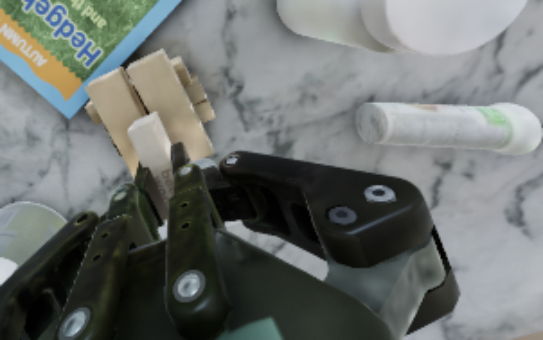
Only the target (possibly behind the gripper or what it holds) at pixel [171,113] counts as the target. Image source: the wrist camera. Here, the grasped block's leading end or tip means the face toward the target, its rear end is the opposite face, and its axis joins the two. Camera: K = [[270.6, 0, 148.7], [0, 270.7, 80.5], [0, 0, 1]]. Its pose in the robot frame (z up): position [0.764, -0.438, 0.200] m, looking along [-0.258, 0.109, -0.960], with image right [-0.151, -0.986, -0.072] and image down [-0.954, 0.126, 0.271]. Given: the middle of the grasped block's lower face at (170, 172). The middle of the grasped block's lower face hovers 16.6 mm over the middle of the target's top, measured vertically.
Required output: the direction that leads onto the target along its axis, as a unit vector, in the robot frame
[0.00, 0.00, -1.00]
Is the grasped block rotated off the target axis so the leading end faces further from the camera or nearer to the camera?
further
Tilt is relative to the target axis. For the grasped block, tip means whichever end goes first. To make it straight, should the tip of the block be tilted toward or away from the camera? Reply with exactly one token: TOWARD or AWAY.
TOWARD
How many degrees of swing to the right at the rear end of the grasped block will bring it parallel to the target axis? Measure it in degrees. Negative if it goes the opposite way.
3
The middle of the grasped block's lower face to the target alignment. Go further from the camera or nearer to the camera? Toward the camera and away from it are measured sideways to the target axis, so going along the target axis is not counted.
nearer
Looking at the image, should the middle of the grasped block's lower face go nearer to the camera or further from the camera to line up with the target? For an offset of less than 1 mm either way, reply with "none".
nearer
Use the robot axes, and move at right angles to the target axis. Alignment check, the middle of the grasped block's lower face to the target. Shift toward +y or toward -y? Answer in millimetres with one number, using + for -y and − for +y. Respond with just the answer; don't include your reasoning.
4.8
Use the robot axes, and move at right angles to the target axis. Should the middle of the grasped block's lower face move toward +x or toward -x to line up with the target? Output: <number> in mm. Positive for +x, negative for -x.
31.0
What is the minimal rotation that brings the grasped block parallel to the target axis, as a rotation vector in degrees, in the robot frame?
[1, -13, 0]
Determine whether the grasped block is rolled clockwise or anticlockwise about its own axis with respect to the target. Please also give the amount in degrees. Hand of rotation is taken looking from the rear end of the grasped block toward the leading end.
clockwise, 2 degrees
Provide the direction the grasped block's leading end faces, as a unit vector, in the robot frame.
[-0.22, -0.02, -0.97]
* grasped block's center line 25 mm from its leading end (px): (168, 191)
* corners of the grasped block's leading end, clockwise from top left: (133, 121), (156, 111), (207, 224), (183, 232)
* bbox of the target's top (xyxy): [124, 51, 215, 168]
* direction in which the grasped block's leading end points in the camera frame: [0.12, -0.05, 0.99]
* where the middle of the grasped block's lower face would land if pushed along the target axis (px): (170, 157)
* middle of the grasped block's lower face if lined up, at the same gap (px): (171, 124)
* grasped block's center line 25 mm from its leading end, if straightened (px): (170, 201)
